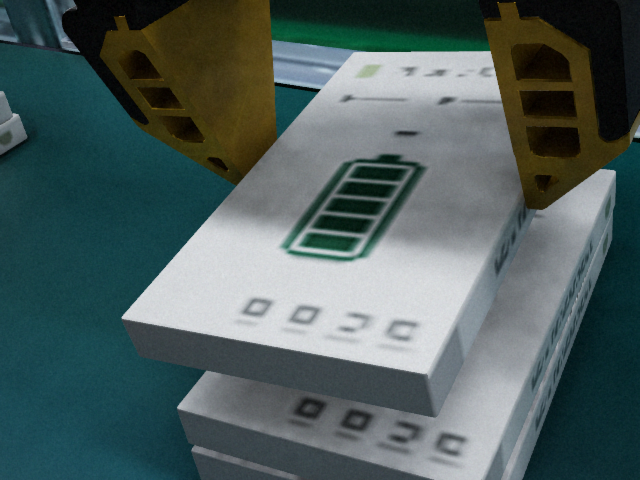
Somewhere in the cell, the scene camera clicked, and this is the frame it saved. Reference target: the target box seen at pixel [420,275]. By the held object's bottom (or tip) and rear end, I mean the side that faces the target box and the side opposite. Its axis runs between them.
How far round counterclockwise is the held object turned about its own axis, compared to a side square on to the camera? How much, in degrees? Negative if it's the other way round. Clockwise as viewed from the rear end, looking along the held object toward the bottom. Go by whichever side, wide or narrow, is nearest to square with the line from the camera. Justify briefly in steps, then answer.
Across its bottom, its midline runs from [268, 199] to [532, 223]
Square to the camera, that would run from [250, 243] to [533, 176]
So it's rolled about 31° clockwise
=> -31
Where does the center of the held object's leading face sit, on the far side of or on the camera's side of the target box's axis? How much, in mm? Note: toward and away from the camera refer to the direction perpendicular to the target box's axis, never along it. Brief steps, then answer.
Bottom at [389, 210], target box at [420, 275]
Gap along the axis ≈ 20.7 mm
Pushed straight on, it lands at [398, 271]
Its miss has a component of 6.6 px away from the camera
Scale that way ≈ 2.14 px/mm
Offset = 6.6 / 2.14 = 3.1 mm
=> Far side, 3.1 mm
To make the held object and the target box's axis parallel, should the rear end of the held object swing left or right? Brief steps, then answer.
Bottom at [389, 210]
10 mm back along its center line: [382, 179]
If it were straight, that would be at [385, 178]
The difference has a component of 3.0 px left
At about 3.81 px/mm, that's 3.0 / 3.81 = 0.8 mm
Its rear end leans asin(0.8 / 10) = 5° that way, so its bottom points right
=> Right
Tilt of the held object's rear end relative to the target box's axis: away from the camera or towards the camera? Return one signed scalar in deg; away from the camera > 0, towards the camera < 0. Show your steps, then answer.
Bottom at [389, 210]
10 mm back along its center line: [382, 179]
If it were straight, that would be at [385, 178]
The difference has a component of 0.5 px towards the camera
At about 1.95 px/mm, that's 0.5 / 1.95 = 0.3 mm
Its rear end leans asin(0.3 / 10) = 2° that way, so its bottom points away from the camera
=> -2
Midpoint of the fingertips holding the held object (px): [390, 186]
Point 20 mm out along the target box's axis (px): [413, 215]
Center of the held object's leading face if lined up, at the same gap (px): [412, 213]
